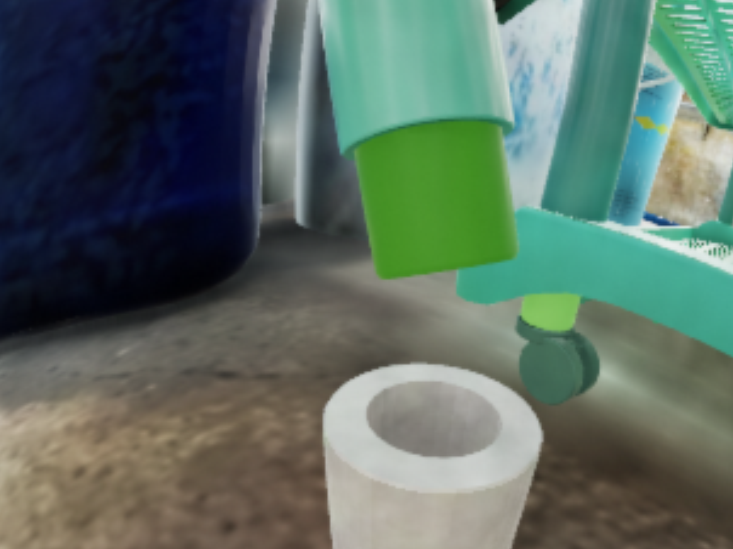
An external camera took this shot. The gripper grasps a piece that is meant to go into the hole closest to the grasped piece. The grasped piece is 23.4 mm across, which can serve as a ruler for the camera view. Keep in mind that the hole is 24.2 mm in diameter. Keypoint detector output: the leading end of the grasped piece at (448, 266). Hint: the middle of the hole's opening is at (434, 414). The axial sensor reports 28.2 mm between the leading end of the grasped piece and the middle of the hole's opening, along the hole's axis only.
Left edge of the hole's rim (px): (366, 407)
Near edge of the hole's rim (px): (429, 457)
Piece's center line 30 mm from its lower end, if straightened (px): (481, 51)
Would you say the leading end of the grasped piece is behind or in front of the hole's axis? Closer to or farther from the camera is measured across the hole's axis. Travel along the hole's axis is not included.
In front
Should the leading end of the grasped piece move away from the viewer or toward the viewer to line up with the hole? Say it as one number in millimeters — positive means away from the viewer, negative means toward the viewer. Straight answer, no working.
5.5
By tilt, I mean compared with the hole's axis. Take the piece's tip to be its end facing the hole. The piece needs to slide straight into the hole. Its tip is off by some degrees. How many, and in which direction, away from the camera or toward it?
12 degrees, toward the camera.
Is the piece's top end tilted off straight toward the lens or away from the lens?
Away from the lens, 12 degrees.
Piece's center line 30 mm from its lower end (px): (415, 64)
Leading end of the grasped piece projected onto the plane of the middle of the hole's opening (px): (427, 432)
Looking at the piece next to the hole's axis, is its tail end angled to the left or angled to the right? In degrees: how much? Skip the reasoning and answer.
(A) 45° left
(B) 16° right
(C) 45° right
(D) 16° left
D
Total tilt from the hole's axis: 20°
